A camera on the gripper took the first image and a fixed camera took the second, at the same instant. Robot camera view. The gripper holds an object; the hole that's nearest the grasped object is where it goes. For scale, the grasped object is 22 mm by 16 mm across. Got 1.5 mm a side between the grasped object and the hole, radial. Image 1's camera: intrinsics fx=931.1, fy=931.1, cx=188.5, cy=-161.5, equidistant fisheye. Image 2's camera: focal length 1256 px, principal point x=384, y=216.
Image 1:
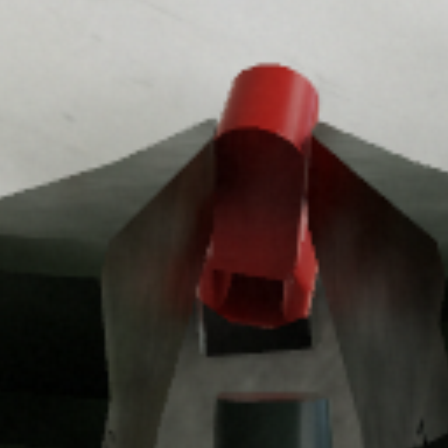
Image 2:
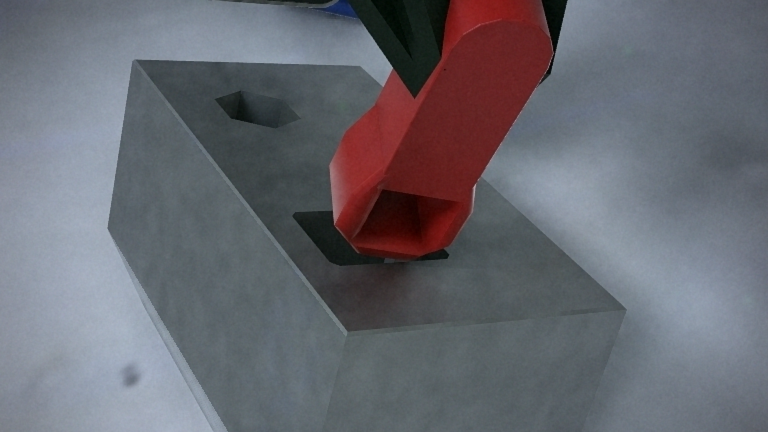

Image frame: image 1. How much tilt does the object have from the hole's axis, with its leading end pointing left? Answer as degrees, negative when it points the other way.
2

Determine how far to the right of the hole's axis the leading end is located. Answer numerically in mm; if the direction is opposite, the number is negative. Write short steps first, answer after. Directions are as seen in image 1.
Leading end at x=258, y=297, hole at x=258, y=309
Gap along the axis ≈ 3.1 mm
Pushed straight in, it lands at x=258, y=300
Its miss has a component of 0.8 px right
Scale that way ≈ 4.81 px/mm
Offset = 0.8 / 4.81 = 0.2 mm
=> 0.2

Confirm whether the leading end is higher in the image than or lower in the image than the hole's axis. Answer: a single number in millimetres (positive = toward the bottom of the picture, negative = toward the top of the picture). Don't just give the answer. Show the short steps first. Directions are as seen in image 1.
Leading end at x=258, y=297, hole at x=258, y=309
Gap along the axis ≈ 3.1 mm
Pushed straight in, it lands at x=258, y=300
Its miss has a component of 9.2 px toward the top of the picture
Scale that way ≈ 4.52 px/mm
Offset = 9.2 / 4.52 = 2.0 mm
=> -2.0

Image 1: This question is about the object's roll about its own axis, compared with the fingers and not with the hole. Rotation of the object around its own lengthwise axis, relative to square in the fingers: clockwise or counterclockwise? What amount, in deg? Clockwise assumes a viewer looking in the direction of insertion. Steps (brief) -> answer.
Across its leading end, its midline runs from x=229, y=292 to x=287, y=302
Square in the fingers, that would run from x=228, y=297 to x=288, y=297
So it's rolled about 11° clockwise
=> clockwise, 11°

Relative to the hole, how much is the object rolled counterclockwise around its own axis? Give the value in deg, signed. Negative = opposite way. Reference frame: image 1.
-16

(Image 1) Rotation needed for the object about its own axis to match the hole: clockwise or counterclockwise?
counterclockwise

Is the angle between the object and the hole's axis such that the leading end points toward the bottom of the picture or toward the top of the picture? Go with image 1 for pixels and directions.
down
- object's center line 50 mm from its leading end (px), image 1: x=266, y=132
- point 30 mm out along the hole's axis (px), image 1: x=259, y=278
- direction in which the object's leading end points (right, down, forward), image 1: [0.02, 0.89, 0.46]
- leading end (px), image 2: x=378, y=226
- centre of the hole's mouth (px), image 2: x=370, y=235
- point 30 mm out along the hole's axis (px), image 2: x=409, y=85
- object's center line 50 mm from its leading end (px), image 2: x=489, y=27
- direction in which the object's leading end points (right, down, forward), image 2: [-0.34, 0.61, 0.71]
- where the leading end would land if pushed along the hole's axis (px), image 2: x=374, y=241

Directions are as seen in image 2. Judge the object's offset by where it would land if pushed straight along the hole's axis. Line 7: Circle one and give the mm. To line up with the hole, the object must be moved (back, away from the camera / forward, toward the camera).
Back, away from the camera, 1.8 mm

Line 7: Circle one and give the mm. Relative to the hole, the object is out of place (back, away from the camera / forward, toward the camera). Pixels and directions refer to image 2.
Forward, toward the camera, 1.8 mm
